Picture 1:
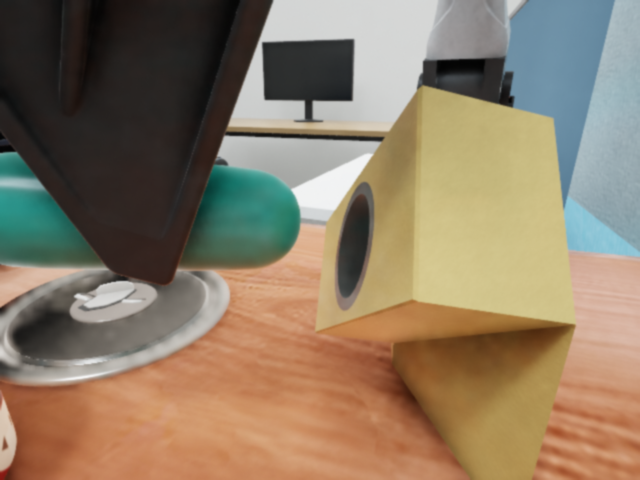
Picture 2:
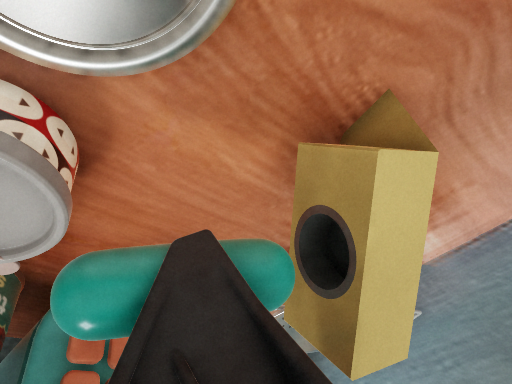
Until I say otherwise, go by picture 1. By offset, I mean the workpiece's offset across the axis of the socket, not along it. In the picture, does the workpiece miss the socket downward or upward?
It misses upward in the picture.

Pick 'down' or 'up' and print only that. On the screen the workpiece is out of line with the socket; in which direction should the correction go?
down

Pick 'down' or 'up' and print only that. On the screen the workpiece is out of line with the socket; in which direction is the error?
up

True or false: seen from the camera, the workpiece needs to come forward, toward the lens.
False

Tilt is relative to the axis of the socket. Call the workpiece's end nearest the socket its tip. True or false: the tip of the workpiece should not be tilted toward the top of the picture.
True

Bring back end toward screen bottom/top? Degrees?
Toward screen top, 7.5°

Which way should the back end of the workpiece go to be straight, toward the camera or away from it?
Away from the camera, by 4.3°.
